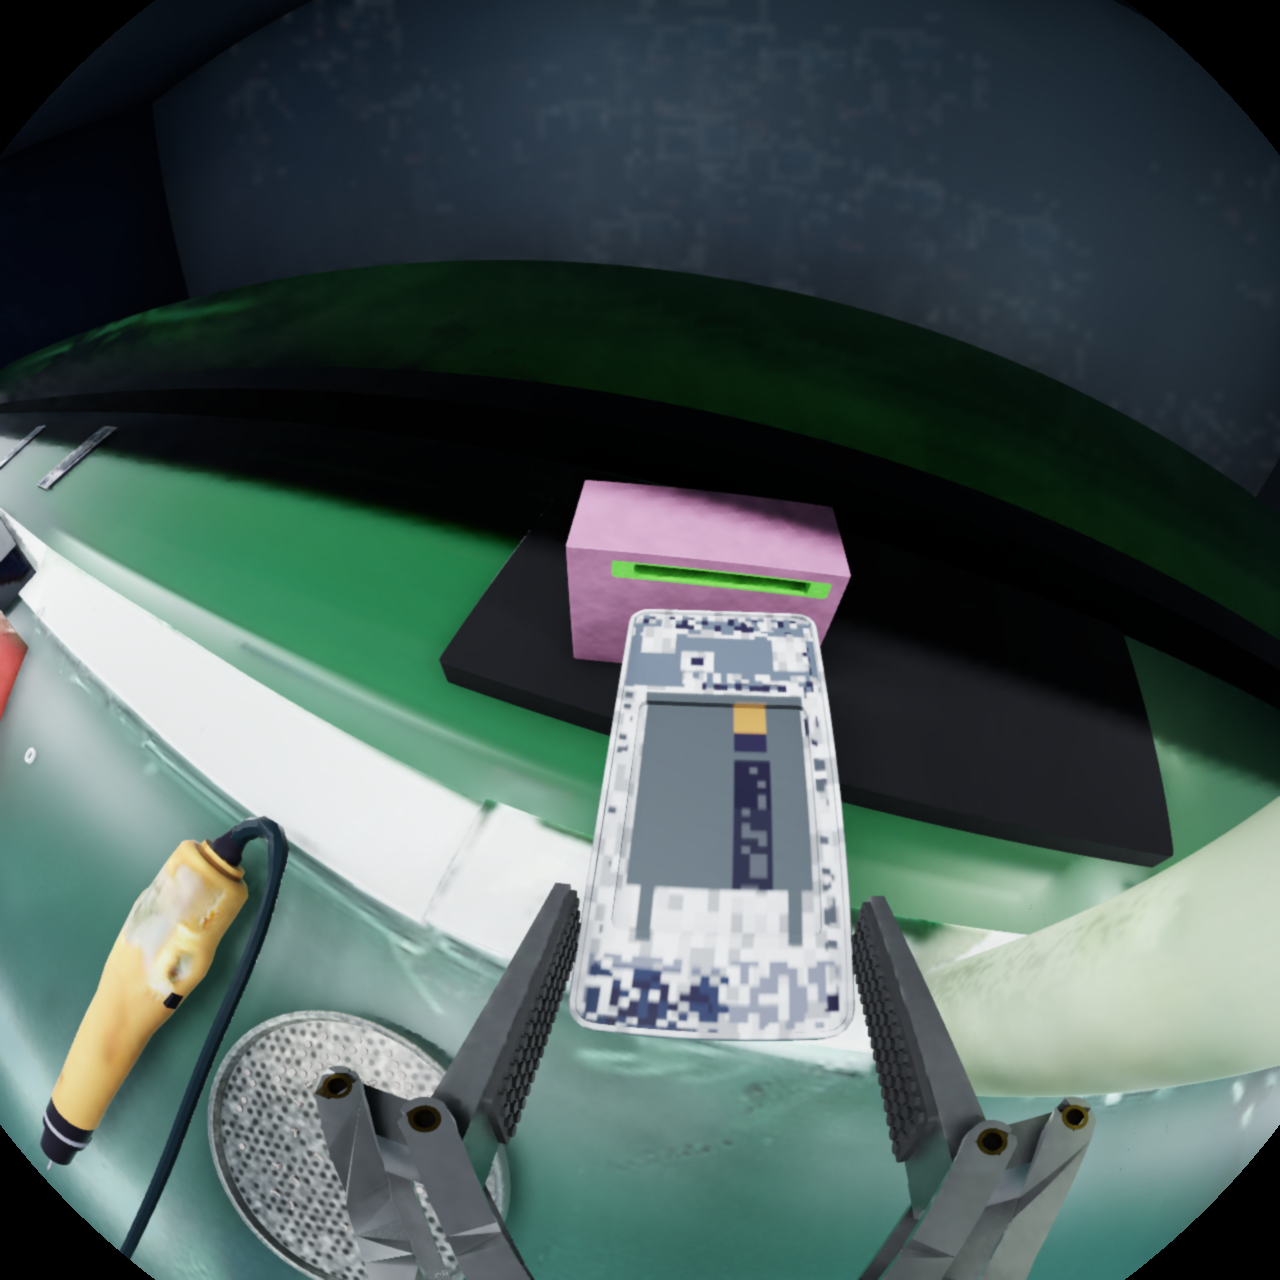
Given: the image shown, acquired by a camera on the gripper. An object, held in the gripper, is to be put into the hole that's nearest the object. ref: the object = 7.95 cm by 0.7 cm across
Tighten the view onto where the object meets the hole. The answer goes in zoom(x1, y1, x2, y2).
zoom(430, 360, 1110, 1040)
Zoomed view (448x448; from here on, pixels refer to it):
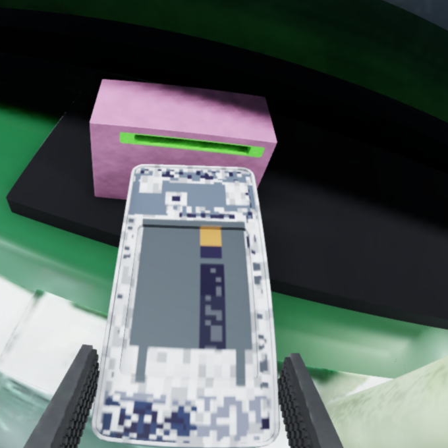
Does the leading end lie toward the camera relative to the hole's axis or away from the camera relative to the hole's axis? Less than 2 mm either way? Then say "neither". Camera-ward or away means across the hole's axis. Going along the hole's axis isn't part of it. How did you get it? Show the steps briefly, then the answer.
Leading end at (193,168), hole at (193,144)
Gap along the axis ≈ 18.8 mm
Pushed straight in, it lands at (192,148)
Its miss has a component of 4.1 px away from the camera
Scale that way ≈ 1.05 px/mm
Offset = 4.1 / 1.05 = 3.9 mm
Answer: Away
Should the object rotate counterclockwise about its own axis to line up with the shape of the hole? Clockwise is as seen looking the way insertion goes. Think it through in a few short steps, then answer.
Across its leading end, its midline runs from (138,167) to (247,170)
Matched to the hole, that would run from (138,162) to (246,175)
So it's rolled about 6° counterclockwise
Answer: No
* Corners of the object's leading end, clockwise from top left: (138,163), (248,166), (246,174), (138,171)
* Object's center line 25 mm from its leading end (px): (193,197)
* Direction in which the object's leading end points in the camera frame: [0.10, -0.71, 0.69]
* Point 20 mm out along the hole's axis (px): (193,166)
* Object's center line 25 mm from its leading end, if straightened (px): (193,198)
